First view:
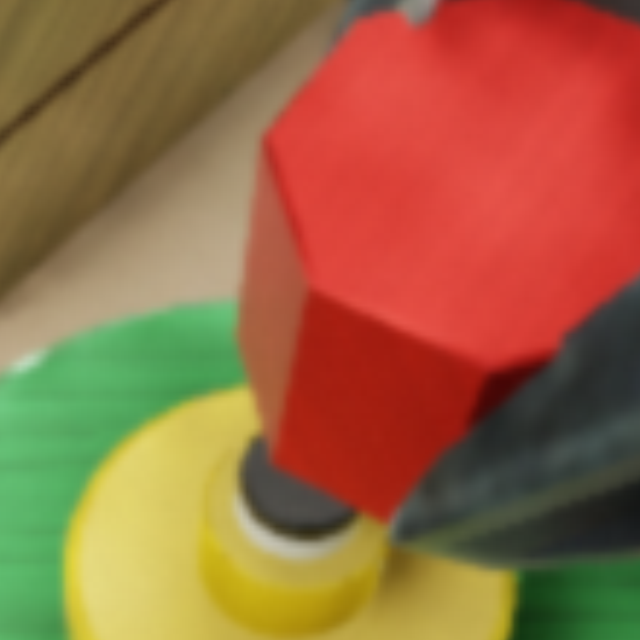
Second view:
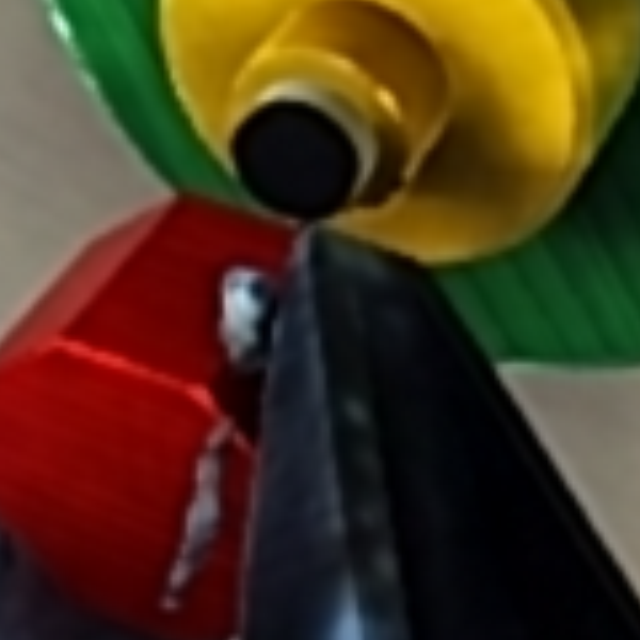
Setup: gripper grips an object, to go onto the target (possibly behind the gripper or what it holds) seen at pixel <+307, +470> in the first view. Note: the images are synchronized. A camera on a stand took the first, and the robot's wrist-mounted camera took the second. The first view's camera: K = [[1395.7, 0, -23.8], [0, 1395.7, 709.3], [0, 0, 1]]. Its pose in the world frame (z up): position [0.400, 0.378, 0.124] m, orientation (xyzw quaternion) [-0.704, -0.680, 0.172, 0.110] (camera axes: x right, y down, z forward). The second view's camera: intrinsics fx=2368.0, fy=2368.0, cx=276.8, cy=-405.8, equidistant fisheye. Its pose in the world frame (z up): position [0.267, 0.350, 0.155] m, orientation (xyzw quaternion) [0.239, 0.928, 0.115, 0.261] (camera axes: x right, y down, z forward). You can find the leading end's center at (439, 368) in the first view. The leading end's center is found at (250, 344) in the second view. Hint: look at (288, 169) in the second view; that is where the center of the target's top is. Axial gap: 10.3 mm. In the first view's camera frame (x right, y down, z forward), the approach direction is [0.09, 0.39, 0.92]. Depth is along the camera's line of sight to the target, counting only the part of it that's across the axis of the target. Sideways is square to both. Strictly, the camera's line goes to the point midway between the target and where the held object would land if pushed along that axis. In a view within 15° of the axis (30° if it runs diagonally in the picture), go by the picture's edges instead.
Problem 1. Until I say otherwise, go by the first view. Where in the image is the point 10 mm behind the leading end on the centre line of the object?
(486, 236)
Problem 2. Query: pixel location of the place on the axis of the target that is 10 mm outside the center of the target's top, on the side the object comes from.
(331, 368)
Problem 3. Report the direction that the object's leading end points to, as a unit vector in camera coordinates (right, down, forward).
[0.09, 0.38, 0.92]
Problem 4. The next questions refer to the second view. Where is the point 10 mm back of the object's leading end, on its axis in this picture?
(168, 450)
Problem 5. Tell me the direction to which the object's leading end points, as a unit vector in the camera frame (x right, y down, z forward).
[0.43, -0.35, 0.83]
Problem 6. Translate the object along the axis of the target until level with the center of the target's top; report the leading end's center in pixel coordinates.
(325, 245)
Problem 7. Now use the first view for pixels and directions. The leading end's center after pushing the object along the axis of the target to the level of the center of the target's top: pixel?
(402, 474)
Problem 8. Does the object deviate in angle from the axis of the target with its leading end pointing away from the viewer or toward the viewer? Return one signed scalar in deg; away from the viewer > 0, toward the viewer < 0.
0
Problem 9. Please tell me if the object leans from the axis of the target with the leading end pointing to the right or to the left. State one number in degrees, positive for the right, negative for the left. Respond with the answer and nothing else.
-1
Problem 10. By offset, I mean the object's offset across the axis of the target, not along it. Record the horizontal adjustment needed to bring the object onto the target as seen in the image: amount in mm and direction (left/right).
5 mm left
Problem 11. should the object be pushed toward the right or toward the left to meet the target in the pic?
toward the left
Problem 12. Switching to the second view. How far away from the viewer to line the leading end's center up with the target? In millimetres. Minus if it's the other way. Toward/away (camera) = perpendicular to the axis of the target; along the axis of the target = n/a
-3
